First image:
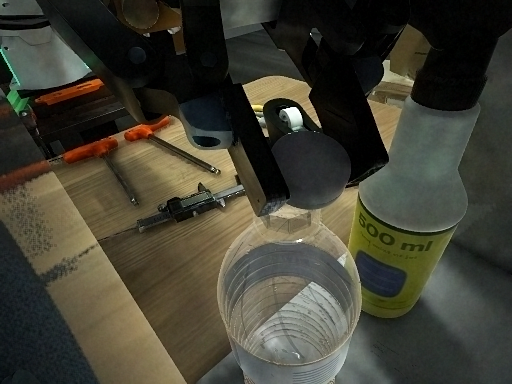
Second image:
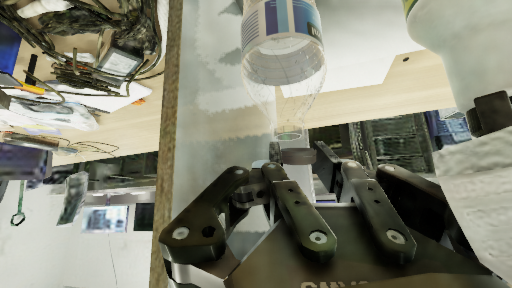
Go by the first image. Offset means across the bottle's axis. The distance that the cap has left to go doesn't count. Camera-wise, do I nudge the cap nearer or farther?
nearer
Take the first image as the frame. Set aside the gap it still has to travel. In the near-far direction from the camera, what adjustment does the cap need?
Move it nearer the camera.
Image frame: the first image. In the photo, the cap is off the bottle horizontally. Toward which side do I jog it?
The left side
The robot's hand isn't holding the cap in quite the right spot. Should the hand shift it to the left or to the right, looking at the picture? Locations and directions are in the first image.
It should shift it to the left.
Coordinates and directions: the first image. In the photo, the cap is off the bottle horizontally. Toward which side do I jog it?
The left side
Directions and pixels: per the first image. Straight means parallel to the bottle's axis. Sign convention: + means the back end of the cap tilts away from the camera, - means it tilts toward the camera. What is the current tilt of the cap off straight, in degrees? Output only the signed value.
-18
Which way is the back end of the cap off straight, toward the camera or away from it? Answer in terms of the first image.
Toward the camera, by 18°.
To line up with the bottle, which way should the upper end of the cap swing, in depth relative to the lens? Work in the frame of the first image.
Away from the lens
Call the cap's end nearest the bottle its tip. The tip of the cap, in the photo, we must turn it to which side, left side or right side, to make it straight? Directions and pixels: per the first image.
right
